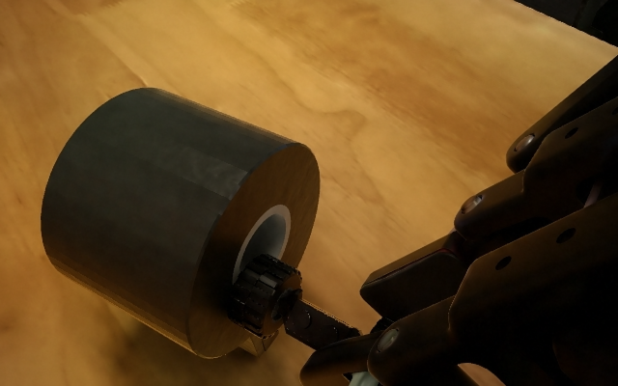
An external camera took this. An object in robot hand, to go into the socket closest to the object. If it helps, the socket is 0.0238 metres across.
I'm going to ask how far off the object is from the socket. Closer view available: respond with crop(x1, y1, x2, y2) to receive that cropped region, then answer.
crop(190, 140, 420, 370)
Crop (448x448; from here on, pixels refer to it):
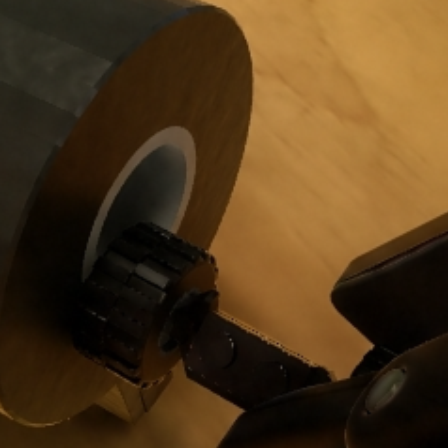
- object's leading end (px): [113, 285]
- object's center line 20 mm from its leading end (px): [232, 351]
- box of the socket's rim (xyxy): [93, 143, 186, 294]
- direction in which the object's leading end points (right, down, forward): [-0.84, -0.38, 0.39]
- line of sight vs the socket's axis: 67 degrees
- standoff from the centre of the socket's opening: 1.3 mm
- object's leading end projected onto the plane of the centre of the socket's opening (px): [106, 281]
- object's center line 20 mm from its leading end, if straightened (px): [234, 348]

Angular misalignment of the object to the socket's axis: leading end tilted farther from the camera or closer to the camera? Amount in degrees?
1 degree farther

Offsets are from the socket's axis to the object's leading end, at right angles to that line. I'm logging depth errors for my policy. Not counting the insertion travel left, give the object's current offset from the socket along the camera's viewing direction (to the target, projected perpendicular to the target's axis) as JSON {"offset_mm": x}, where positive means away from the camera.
{"offset_mm": -1.5}

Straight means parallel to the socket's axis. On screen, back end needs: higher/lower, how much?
Higher, 2°

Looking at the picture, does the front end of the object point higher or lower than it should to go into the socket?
higher
